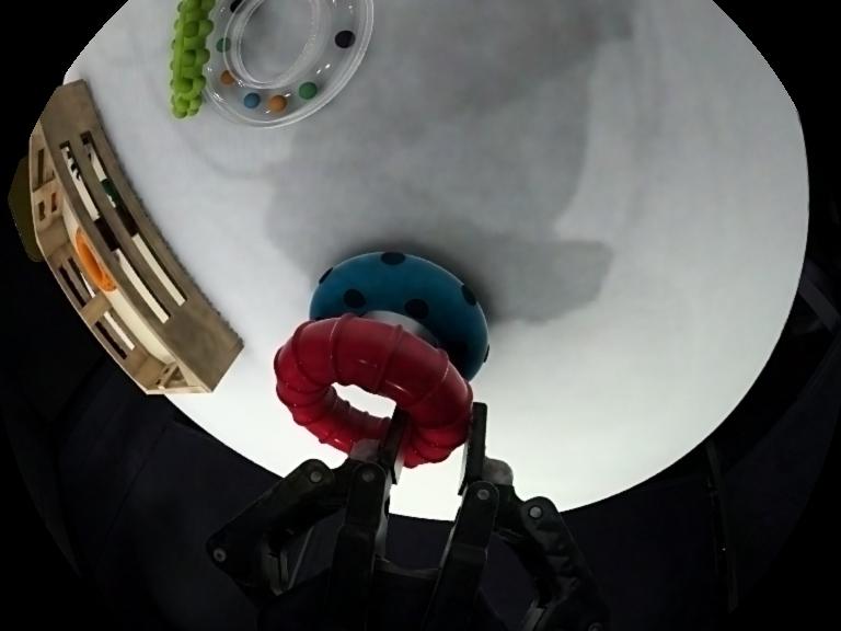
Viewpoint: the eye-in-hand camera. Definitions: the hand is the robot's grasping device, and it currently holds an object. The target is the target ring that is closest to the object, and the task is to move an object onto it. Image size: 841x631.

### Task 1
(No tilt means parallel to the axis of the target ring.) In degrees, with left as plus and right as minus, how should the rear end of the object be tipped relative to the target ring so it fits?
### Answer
-2°

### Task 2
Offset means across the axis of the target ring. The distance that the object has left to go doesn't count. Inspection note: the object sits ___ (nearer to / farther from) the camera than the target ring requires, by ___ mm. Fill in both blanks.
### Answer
Farther from, 7.7 mm

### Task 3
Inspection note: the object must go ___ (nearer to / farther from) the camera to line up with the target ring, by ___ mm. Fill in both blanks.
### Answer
Nearer to, 7.7 mm

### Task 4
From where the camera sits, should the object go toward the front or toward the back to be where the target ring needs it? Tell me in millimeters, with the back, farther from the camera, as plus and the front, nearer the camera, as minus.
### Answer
-7.7 mm

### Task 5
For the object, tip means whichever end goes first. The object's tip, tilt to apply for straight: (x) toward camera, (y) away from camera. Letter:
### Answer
x
